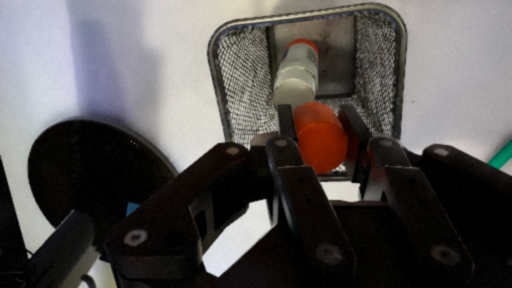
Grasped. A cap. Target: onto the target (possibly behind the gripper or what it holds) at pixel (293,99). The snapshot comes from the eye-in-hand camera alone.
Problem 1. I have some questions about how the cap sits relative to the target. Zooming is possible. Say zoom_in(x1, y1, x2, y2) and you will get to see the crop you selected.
zoom_in(230, 40, 370, 180)
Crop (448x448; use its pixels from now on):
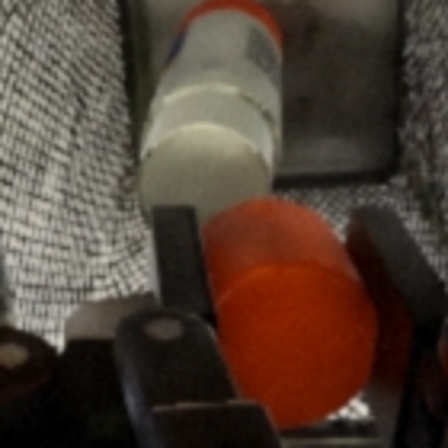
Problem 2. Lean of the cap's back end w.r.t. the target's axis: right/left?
right
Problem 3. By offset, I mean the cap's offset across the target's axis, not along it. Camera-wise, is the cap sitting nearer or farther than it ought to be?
farther
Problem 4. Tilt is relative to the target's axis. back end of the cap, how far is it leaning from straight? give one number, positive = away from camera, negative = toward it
-3°
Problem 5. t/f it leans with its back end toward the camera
true
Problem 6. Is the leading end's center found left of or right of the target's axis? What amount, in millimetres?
right, 11 mm
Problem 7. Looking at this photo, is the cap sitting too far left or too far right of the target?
It's sitting too far right.
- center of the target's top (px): (202, 189)
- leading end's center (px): (261, 278)
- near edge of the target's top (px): (208, 123)
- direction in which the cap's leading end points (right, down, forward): [0.01, -0.46, 0.89]
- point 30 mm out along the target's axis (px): (189, 262)
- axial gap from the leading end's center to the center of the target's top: 19 mm
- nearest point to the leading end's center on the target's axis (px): (195, 231)
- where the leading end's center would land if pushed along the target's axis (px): (263, 231)
